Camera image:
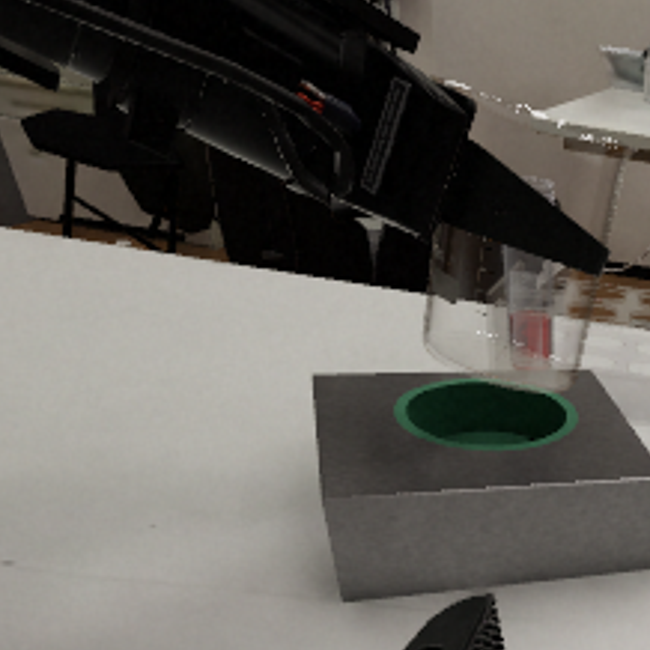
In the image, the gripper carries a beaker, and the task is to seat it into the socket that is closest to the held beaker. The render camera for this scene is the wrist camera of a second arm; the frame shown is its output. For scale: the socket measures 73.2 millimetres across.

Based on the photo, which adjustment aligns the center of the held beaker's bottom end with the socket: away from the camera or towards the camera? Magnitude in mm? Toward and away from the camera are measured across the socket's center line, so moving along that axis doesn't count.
Hard to tell from this view: somewhere between 7.0 mm towards and 8.0 mm away. I'd look again from closer, or from another side.

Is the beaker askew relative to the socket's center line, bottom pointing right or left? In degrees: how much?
left, 12°

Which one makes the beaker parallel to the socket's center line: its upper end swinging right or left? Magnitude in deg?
left, 12°

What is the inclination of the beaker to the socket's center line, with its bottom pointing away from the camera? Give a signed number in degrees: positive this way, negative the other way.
-4

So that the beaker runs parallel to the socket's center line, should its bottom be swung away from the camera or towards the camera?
away

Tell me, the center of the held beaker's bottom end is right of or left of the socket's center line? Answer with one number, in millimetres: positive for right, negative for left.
+6.9

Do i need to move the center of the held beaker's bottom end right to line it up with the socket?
no
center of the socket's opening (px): (487, 411)
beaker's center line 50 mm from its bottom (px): (520, 250)
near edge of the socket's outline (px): (488, 445)
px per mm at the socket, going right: 2.2
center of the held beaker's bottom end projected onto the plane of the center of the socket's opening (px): (502, 408)
